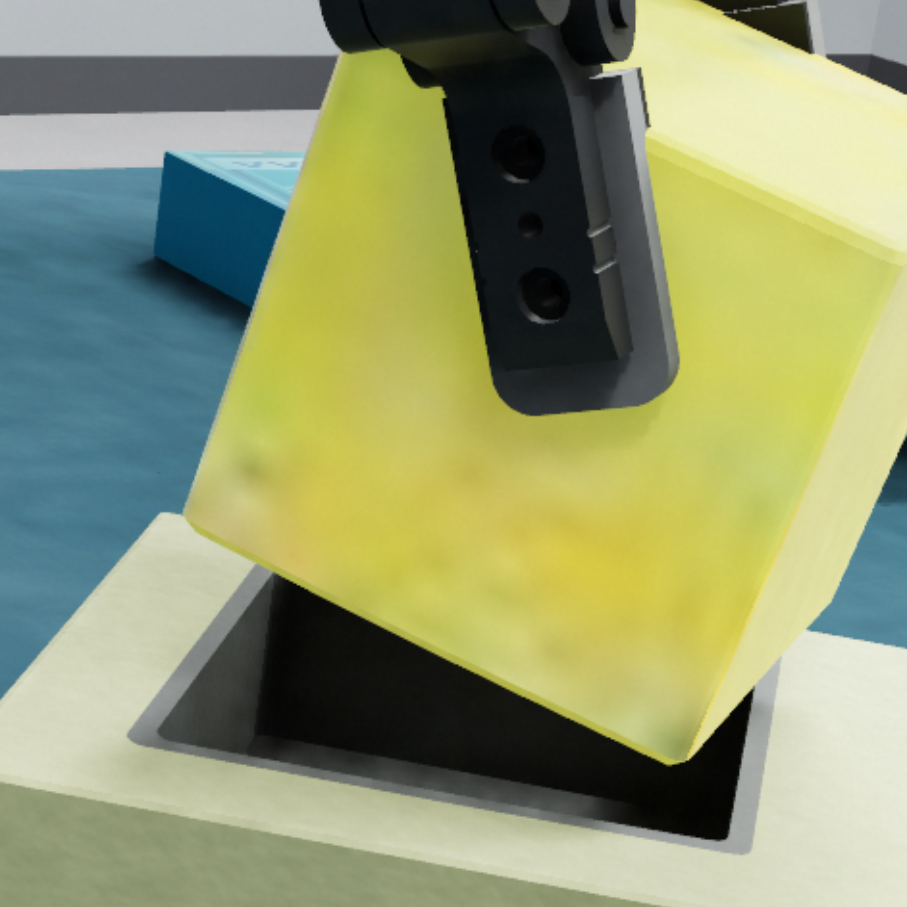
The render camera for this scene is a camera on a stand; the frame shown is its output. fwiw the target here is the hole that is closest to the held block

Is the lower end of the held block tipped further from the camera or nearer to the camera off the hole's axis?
further
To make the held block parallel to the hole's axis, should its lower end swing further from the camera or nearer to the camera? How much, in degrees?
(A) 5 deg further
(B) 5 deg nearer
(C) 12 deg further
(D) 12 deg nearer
B
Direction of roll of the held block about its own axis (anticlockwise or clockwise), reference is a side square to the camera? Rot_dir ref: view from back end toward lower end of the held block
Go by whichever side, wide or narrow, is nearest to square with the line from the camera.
clockwise
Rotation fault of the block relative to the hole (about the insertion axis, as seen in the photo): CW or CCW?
CW
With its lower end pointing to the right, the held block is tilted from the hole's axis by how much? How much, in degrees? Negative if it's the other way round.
-11
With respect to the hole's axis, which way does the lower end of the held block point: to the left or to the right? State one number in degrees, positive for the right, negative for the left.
-11
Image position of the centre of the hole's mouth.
[480, 692]
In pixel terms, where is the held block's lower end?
[521, 572]
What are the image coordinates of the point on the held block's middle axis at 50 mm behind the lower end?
[651, 229]
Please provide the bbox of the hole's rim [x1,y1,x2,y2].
[152, 564, 762, 845]
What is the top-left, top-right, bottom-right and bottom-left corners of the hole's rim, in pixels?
[273, 564], [762, 654], [726, 845], [152, 737]
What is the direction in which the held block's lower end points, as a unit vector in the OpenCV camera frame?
[-0.34, 0.85, 0.39]
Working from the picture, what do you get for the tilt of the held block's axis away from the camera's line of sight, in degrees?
67 deg
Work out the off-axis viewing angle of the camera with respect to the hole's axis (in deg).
69 deg
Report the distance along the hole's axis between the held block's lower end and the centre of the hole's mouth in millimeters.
18 mm
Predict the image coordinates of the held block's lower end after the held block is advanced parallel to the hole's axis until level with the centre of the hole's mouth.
[502, 698]
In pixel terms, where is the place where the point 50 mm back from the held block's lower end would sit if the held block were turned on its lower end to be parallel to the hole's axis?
[579, 202]
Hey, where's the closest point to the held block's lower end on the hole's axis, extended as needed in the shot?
[500, 567]
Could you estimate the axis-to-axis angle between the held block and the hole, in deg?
12 deg
